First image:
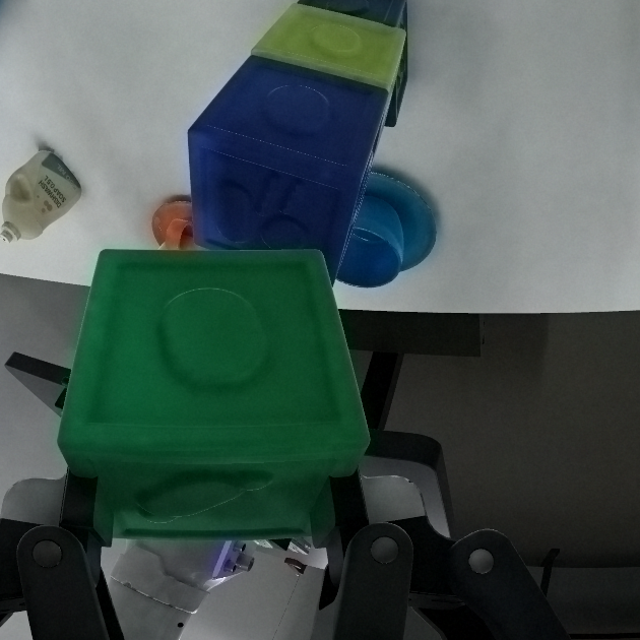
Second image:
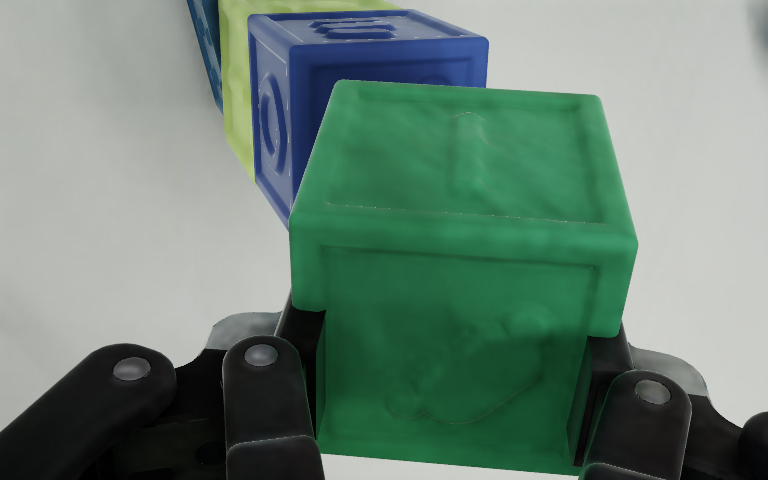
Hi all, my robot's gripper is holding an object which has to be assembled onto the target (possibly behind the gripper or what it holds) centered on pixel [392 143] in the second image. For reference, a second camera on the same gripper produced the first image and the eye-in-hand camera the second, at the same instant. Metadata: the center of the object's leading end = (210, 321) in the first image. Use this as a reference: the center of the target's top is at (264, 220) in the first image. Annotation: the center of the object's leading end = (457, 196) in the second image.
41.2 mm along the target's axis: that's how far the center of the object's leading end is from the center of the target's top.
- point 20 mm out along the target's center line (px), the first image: (240, 265)
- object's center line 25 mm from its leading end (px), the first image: (211, 398)
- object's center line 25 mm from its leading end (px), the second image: (454, 262)

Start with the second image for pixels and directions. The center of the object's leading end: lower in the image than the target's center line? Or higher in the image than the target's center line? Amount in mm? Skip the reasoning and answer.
0 mm

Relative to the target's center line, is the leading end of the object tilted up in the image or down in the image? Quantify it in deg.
up, 10°

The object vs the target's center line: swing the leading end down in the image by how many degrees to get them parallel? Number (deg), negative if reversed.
+10

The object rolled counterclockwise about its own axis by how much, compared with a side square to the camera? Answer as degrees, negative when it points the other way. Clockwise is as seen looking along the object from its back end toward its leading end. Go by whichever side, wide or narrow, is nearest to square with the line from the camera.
-2
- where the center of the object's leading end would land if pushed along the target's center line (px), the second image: (393, 143)
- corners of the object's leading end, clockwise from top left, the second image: (335, 75), (602, 92), (564, 301), (336, 284)
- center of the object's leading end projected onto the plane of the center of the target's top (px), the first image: (263, 220)

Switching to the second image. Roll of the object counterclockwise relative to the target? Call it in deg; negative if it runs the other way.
+1
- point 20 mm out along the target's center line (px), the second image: (421, 167)

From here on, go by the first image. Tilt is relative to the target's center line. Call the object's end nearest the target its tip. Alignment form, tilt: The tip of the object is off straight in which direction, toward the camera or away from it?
The tip is off straight by 18° away from the camera.

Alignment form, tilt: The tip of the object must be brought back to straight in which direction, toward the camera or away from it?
The tip must be brought back 18° toward the camera.

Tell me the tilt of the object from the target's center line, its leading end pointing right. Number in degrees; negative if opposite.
-21
